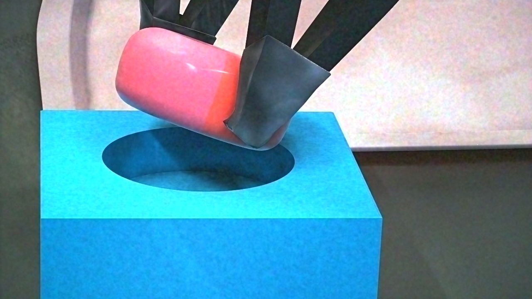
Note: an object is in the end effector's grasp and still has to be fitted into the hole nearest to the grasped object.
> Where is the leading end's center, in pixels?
x=192, y=126

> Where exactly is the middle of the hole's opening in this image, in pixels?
x=198, y=157

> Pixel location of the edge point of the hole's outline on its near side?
x=197, y=191

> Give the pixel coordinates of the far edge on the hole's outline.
x=199, y=126

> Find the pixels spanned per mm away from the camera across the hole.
1.0

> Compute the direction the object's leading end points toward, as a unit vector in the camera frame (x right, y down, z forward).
[-0.34, 0.94, 0.06]

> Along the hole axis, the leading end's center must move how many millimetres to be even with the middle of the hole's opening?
9.7 mm

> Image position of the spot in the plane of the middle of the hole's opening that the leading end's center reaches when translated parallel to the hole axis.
x=191, y=155

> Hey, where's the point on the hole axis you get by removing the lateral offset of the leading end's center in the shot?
x=199, y=129

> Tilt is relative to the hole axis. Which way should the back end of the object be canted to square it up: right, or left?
It should be canted left.

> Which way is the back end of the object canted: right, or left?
It's canted right.

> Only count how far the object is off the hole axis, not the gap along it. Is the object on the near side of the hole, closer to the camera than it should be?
No

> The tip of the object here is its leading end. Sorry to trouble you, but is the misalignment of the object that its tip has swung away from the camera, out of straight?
No
